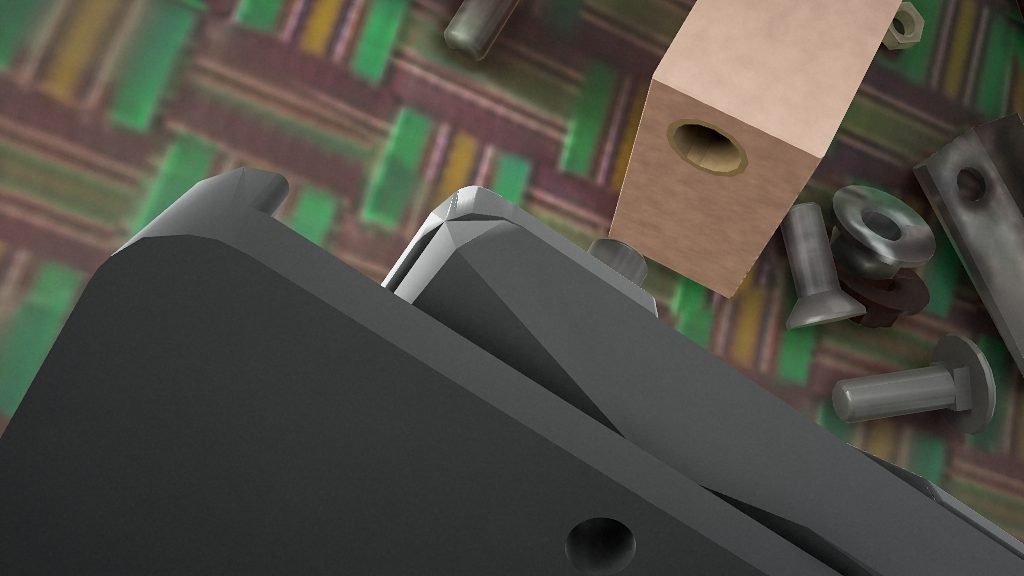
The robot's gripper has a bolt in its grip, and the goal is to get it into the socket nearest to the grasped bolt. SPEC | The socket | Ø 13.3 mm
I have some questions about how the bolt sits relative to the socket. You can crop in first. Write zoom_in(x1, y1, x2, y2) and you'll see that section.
zoom_in(470, 0, 820, 350)
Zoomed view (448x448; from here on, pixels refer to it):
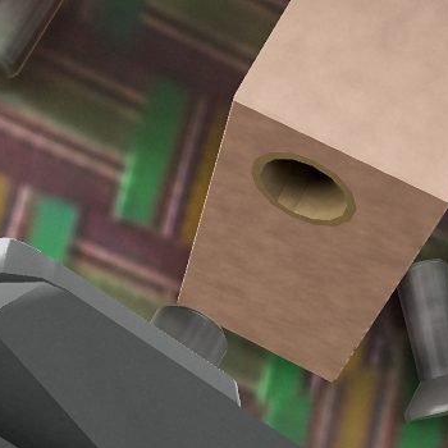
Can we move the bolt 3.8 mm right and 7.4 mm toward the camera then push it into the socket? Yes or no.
No. That move goes the wrong way. Move the bolt 3.8 mm right and 7.4 mm away from the camera. Then slide it straight in.
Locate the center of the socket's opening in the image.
[302, 190]
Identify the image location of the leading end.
[195, 323]
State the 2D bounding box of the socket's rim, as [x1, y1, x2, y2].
[260, 159, 346, 219]
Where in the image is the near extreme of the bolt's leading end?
[203, 308]
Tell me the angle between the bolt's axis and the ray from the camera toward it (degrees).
67°
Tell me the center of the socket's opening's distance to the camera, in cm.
18.5 cm
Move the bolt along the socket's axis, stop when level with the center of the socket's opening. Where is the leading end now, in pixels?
[292, 151]
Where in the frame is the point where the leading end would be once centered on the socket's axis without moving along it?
[210, 356]
